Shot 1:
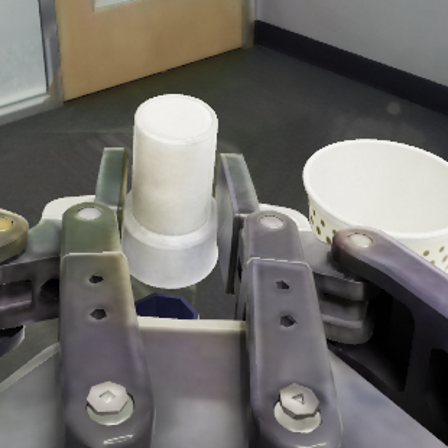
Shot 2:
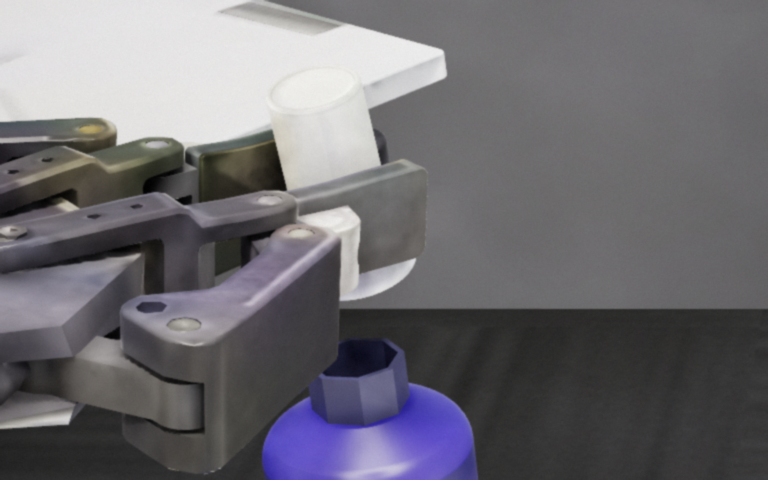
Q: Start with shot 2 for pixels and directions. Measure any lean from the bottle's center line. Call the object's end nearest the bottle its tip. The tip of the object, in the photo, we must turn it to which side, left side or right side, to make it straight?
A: left

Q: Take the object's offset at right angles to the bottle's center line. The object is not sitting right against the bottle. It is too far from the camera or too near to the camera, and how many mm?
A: Too near to the camera, by 1 mm.

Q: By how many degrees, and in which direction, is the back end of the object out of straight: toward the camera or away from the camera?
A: 8°, toward the camera

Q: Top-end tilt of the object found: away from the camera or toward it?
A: The top end is tilted 8° toward the camera.

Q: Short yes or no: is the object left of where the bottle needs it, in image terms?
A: No
